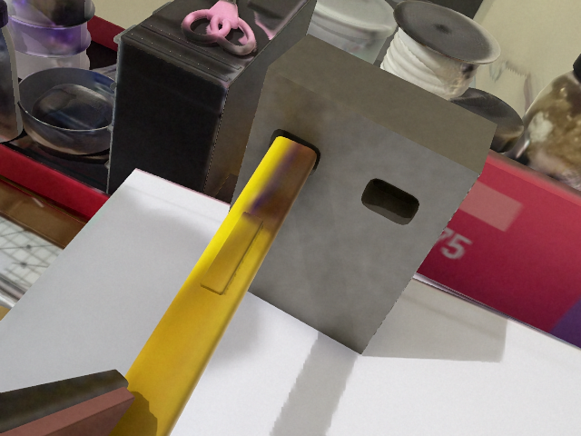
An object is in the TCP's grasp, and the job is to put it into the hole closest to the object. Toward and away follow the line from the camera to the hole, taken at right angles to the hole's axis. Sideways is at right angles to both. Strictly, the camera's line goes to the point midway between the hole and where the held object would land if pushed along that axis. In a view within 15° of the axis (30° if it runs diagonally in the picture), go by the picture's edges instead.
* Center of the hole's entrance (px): (293, 152)
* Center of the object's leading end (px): (296, 149)
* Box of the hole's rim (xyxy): [265, 125, 323, 179]
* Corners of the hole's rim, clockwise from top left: (274, 125), (323, 150), (312, 179), (265, 155)
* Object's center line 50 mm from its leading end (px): (226, 269)
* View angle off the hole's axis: 38°
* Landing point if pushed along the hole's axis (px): (299, 145)

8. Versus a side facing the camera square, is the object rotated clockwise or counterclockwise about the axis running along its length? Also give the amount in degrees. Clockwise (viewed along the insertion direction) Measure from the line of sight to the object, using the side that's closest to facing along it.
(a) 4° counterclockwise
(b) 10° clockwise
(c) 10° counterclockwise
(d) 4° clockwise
c

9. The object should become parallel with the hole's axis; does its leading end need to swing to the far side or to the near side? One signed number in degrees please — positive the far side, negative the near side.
6

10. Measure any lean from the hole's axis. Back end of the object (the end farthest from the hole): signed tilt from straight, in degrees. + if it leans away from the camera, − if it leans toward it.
6°

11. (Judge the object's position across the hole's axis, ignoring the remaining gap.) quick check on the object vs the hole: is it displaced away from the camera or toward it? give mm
toward the camera, 3.8 mm

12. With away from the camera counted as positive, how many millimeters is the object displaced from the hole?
-3.8 mm
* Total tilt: 9°
